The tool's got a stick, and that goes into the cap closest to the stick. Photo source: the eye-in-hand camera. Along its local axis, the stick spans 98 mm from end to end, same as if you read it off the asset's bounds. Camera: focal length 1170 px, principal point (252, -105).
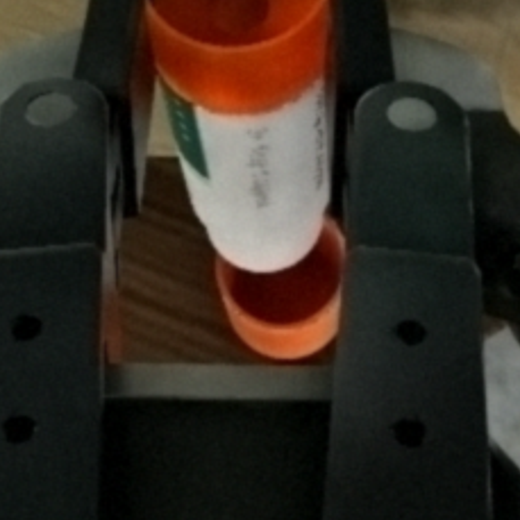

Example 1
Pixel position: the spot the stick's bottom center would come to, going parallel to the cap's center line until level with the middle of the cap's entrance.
(265, 220)
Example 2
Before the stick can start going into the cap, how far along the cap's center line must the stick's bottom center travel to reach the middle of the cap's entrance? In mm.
5.1 mm
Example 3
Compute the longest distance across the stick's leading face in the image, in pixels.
119 px
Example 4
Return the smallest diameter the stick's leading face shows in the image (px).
116 px
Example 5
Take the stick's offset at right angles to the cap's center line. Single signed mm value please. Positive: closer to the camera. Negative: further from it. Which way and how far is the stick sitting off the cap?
-8.6
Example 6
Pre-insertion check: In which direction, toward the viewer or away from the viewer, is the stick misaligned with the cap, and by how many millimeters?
Away from the viewer, 8.6 mm
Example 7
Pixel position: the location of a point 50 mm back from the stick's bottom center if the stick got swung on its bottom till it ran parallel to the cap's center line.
(247, 107)
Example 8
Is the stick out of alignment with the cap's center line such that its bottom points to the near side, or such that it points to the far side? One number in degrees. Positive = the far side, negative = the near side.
1.0
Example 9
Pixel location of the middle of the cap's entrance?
(282, 261)
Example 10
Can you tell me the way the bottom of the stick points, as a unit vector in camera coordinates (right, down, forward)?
[0.05, 0.55, 0.83]
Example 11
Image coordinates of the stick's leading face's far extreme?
(255, 156)
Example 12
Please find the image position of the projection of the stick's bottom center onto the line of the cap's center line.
(281, 253)
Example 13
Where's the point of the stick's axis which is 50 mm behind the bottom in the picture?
(252, 111)
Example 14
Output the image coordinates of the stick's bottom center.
(263, 212)
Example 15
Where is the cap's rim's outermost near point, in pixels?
(291, 324)
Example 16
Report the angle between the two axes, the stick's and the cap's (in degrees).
1.2°
